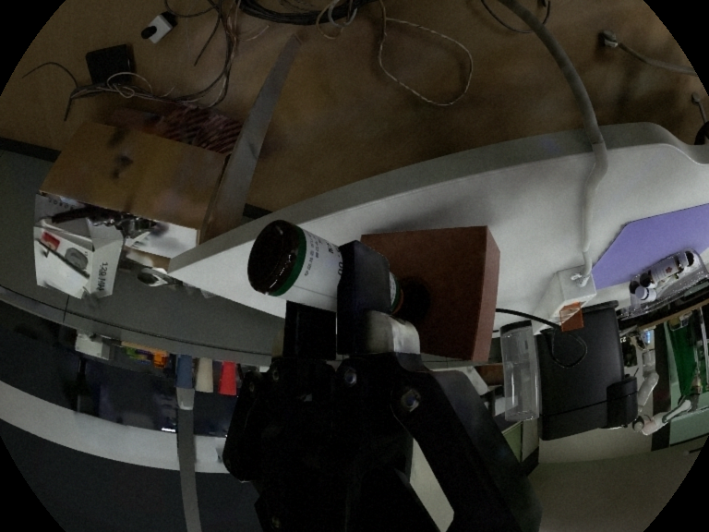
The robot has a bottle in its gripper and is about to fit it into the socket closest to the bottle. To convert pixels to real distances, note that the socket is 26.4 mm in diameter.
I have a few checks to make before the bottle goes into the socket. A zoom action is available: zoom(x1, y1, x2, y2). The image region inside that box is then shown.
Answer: zoom(240, 170, 520, 450)
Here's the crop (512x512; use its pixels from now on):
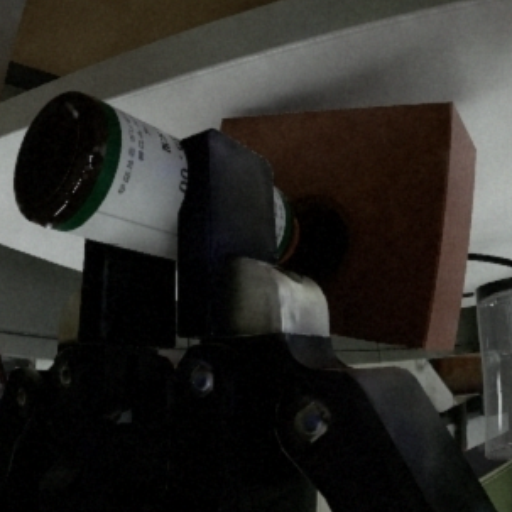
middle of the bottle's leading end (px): x=273, y=236
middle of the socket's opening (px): x=308, y=242
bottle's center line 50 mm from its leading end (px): x=134, y=185
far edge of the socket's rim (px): x=276, y=229
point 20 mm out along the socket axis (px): x=275, y=228
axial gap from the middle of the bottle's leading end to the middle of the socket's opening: 26 mm
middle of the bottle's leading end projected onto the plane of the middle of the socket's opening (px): x=317, y=254
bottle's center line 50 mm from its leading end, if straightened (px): x=135, y=177

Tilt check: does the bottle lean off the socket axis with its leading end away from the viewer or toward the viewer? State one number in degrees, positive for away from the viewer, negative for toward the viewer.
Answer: +1

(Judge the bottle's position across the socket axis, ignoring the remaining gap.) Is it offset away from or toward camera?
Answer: Toward

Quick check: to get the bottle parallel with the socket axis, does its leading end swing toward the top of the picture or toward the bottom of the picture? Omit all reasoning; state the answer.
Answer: down

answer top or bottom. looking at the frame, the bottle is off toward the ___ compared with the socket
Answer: bottom

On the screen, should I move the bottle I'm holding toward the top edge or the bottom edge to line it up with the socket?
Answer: top
